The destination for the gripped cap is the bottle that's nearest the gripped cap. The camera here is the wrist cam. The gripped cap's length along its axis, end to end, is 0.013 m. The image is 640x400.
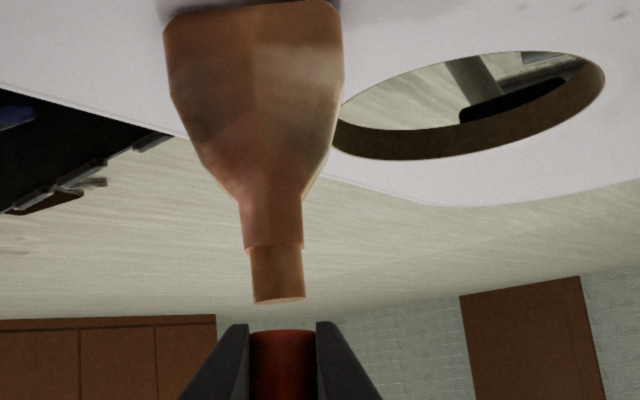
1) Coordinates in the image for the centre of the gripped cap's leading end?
[282, 332]
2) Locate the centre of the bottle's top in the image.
[280, 301]
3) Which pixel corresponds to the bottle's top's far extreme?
[280, 303]
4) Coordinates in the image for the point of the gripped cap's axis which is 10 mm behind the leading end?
[283, 392]
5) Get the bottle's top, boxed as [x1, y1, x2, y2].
[254, 297, 306, 304]
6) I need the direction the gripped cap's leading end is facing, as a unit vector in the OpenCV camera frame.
[-0.03, -0.95, 0.30]
